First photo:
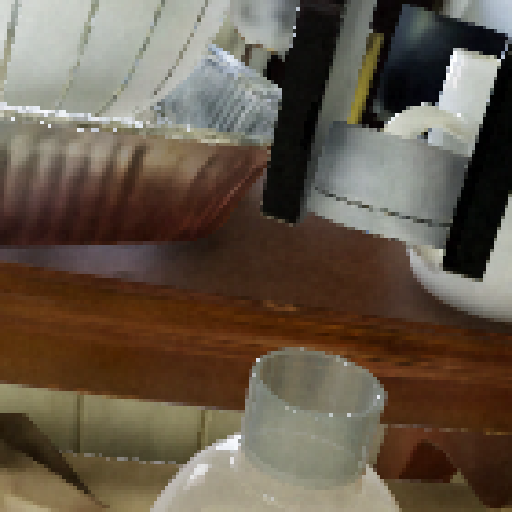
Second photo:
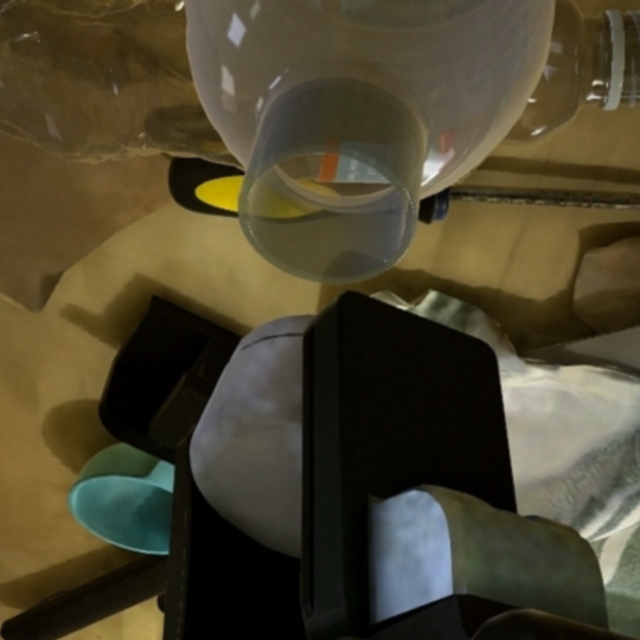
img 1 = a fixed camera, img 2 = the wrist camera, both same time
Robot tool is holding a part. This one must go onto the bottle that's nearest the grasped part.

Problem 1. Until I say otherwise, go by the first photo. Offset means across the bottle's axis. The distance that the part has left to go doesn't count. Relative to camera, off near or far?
Near
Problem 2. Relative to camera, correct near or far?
Far
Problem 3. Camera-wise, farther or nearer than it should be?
Nearer
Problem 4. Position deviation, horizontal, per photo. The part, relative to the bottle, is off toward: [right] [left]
Right
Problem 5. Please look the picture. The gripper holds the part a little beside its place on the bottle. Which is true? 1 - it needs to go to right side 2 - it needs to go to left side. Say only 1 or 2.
2
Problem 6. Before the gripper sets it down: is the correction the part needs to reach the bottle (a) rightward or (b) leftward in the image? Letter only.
b
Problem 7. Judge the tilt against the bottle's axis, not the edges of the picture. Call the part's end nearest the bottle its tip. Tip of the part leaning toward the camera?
Yes
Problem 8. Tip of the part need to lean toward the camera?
No
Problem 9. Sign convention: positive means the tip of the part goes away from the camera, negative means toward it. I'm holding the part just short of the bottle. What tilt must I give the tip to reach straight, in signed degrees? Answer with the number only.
10
